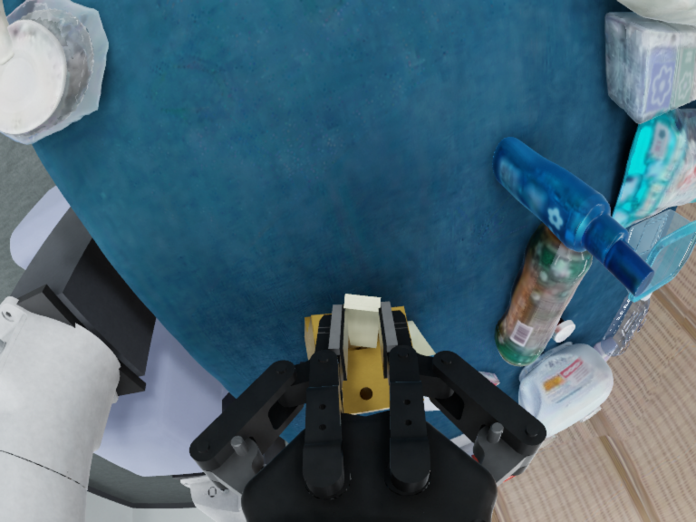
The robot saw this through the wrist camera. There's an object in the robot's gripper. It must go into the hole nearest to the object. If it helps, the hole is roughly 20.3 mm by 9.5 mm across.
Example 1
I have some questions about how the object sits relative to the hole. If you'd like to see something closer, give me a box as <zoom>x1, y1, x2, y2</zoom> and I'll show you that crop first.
<zoom>320, 280, 420, 380</zoom>
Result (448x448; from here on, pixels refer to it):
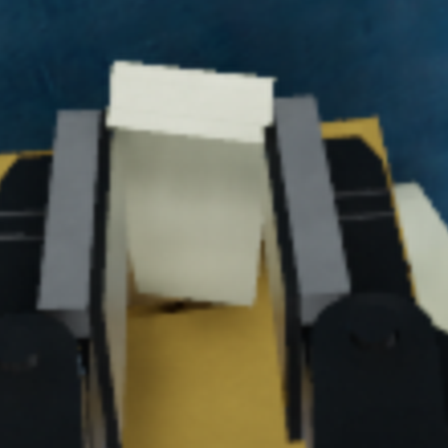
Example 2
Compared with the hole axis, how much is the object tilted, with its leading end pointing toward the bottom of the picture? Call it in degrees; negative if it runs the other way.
0
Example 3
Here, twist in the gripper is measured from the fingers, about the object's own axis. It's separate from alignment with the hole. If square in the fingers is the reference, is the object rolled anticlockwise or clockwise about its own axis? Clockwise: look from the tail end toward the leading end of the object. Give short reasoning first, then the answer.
Across its leading end, its midline runs from (141, 269) to (256, 283)
Square in the fingers, that would run from (140, 279) to (256, 273)
So it's rolled about 10° clockwise
Answer: Clockwise
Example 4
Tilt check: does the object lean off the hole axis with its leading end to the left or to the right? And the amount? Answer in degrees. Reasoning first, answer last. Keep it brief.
Leading end at (198, 276)
50 mm back along its center line: (193, 175)
If it were straight, that would be at (277, 178)
The difference has a component of 81.1 px to the left
At about 7.46 px/mm, that's 81.1 / 7.46 = 10.9 mm
Its tail end leans asin(10.9 / 50) = 13° that way, so its leading end points to the right
Answer: 13° right
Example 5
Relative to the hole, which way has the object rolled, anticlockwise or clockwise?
Clockwise
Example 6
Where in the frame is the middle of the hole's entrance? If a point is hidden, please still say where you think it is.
(169, 285)
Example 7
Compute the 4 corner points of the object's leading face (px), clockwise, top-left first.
(144, 246), (259, 259), (253, 306), (137, 292)
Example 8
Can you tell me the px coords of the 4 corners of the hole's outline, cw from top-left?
(104, 264), (223, 250), (233, 305), (112, 320)
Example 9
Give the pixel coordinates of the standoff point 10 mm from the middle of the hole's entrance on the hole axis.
(181, 269)
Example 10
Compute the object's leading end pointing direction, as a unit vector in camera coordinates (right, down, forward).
[0.06, 0.48, 0.87]
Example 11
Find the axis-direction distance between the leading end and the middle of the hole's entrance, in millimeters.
5.4
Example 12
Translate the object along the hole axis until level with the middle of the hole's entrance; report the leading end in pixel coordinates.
(191, 284)
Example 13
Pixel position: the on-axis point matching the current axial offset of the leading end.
(175, 277)
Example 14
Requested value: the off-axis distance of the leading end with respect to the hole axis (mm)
3.8
